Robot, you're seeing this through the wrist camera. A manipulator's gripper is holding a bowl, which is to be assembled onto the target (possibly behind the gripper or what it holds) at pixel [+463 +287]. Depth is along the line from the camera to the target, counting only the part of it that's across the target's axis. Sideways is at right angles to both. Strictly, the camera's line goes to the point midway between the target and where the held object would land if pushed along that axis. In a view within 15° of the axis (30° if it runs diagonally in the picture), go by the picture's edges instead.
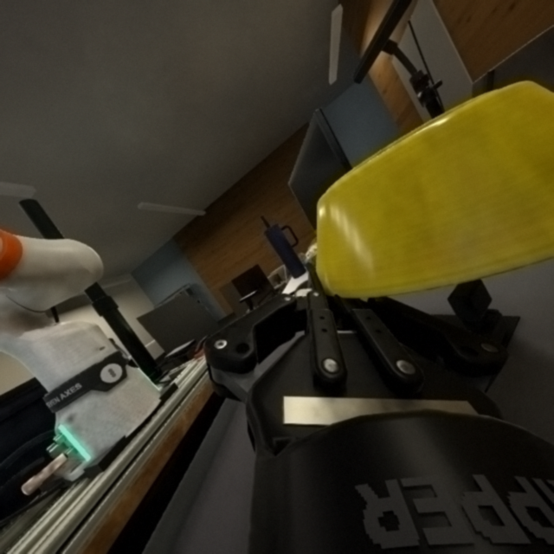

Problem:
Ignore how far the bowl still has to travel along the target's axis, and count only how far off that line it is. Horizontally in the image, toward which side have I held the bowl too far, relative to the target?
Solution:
The left.

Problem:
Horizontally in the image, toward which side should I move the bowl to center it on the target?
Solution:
The right.

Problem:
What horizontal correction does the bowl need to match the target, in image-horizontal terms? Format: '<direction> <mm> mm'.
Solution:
right 5.7 mm

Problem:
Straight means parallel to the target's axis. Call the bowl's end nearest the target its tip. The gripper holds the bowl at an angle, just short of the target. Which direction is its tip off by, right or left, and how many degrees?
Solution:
Left, 7 degrees

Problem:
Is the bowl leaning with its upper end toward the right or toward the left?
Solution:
Its upper end is leaning toward the right.

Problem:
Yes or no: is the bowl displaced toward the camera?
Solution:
Yes
